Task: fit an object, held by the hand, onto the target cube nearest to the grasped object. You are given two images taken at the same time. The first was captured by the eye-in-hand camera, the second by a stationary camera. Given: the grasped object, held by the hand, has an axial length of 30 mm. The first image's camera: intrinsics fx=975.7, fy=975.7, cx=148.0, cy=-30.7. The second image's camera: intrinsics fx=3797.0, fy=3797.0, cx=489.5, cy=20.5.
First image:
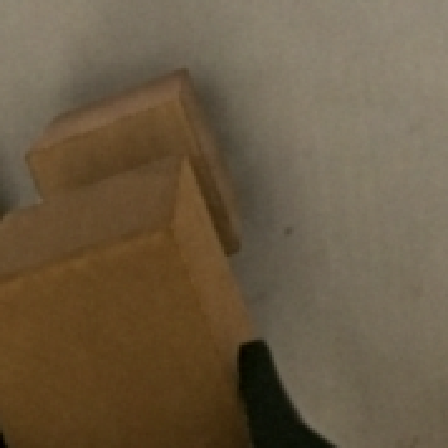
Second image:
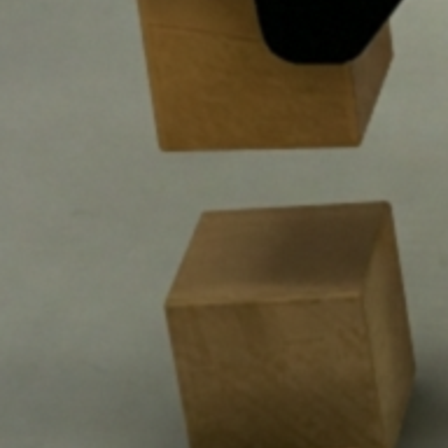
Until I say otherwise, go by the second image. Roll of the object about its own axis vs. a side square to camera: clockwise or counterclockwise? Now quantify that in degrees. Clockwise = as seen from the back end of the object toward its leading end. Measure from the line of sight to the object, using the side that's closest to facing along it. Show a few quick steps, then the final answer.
Across its leading end, its midline runs from [180, 107] to [378, 102]
Square to the camera, that would run from [177, 119] to [379, 91]
So it's rolled about 14° clockwise
Answer: 14° clockwise
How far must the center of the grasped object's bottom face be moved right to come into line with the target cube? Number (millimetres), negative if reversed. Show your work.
Leading end at [278, 105], target cube at [278, 249]
Gap along the axis ≈ 23.2 mm
Pushed straight on, it lands at [301, 246]
Its miss has a component of 23.4 px right
Scale that way ≈ 6.75 px/mm
Offset = 23.4 / 6.75 = 3.5 mm
Answer: -3.5
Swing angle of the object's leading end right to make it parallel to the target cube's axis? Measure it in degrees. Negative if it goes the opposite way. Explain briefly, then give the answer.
Leading end at [278, 105]
10 mm back along its center line: [270, 43]
If it were straight, that would be at [268, 43]
The difference has a component of 1.8 px right
At about 6.91 px/mm, that's 1.8 / 6.91 = 0.3 mm
Its back end leans asin(0.3 / 10) = 2° that way, so its leading end points left
Answer: 2
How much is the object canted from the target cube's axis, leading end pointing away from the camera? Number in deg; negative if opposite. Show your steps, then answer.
If it were straight, the object would be seen about 66° from end-on
It's seen about 64° from end-on
Its back end leans 66 - 64 = 2° closer to the camera, so its leading end points farther from the camera
Answer: 2
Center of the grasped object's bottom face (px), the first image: [128, 271]
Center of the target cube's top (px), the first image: [131, 204]
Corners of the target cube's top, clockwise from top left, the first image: [20, 155], [179, 94], [243, 253], [84, 310]
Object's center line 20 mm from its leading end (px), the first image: [111, 335]
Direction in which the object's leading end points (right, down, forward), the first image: [0.09, -0.11, 0.99]
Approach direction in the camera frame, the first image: [0.08, -0.08, 0.99]
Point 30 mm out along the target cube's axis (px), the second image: [248, 66]
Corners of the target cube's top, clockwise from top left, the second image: [200, 208], [392, 197], [362, 292], [160, 303]
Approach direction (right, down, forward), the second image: [0.12, 0.91, 0.40]
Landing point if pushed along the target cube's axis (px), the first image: [142, 220]
